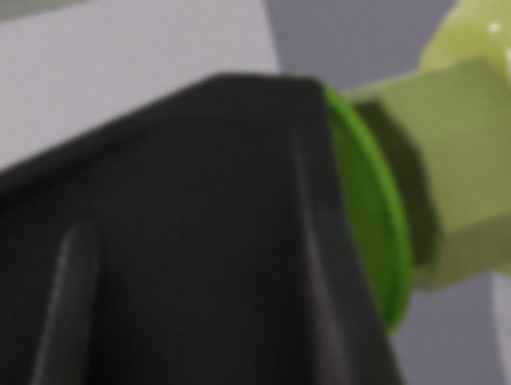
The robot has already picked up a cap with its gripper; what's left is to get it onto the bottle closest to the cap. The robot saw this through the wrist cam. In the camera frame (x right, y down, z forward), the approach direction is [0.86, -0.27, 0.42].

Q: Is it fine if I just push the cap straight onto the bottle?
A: Not yet. Tilt the cap's back end 5° away from the viewer, pivoting on its leading end. Then slide it straight on.
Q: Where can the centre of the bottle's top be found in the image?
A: (382, 191)
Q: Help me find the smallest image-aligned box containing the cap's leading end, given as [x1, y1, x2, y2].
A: [255, 74, 412, 344]
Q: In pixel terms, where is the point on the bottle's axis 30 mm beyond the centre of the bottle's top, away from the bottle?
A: (150, 269)
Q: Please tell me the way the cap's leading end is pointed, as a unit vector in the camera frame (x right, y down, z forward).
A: [0.83, -0.26, 0.50]
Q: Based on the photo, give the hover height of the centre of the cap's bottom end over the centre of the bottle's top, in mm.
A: 7.6 mm
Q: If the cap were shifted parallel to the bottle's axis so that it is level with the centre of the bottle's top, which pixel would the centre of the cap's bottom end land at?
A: (383, 191)
